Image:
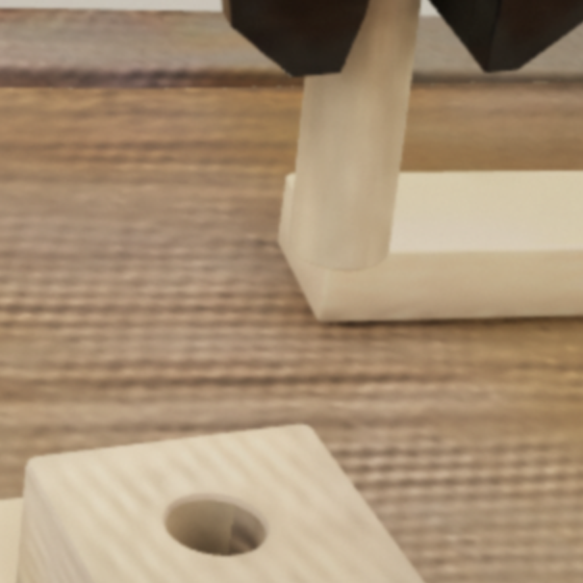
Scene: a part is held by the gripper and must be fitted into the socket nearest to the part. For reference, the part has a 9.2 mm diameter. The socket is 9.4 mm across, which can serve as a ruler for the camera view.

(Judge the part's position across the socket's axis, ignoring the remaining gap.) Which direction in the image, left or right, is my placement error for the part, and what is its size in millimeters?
Right, 7.7 mm
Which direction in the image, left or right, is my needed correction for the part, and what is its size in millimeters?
Left, 7.7 mm
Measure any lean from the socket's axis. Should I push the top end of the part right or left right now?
Right
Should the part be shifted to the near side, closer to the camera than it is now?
Yes
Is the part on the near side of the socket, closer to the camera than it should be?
No
